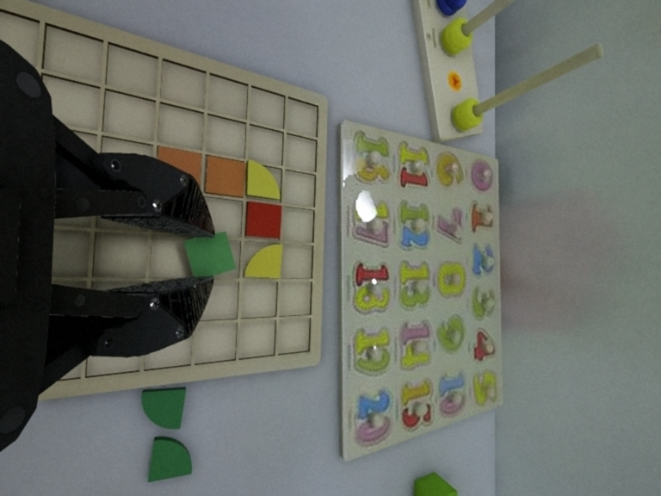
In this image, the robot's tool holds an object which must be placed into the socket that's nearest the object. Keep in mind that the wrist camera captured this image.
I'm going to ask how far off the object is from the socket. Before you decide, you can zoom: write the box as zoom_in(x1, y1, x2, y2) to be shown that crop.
zoom_in(140, 220, 260, 340)
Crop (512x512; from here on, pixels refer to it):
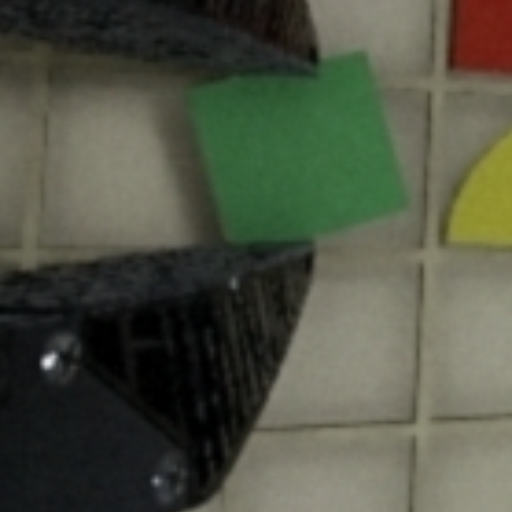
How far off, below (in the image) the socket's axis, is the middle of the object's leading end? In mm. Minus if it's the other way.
-2
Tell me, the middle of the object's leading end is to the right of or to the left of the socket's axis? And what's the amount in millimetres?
left, 9 mm
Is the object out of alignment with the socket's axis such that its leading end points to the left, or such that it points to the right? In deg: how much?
Can't tell exactly from this view: somewhere between 25 degrees left and 4 degrees right. I'd look again from closer, or from another side.
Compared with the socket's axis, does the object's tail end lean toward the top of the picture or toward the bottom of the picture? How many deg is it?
Hard to tell from this view: probably between 19 degrees up and 12 degrees down. I'd look again from closer, or from another side.
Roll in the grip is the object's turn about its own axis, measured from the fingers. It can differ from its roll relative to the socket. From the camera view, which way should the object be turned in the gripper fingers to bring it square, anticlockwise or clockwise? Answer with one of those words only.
clockwise
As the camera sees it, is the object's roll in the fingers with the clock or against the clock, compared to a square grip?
against the clock
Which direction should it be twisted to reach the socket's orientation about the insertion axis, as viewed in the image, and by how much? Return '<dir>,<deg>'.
clockwise,18
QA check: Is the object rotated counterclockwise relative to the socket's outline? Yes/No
Yes
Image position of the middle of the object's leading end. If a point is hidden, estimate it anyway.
[296, 152]
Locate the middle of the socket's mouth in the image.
[344, 167]
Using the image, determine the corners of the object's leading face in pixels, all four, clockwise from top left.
[181, 91], [358, 51], [402, 208], [231, 259]
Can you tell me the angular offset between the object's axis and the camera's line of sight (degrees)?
11 degrees
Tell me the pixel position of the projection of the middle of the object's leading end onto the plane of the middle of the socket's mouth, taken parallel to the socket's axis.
[288, 152]
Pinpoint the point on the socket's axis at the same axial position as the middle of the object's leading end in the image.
[356, 167]
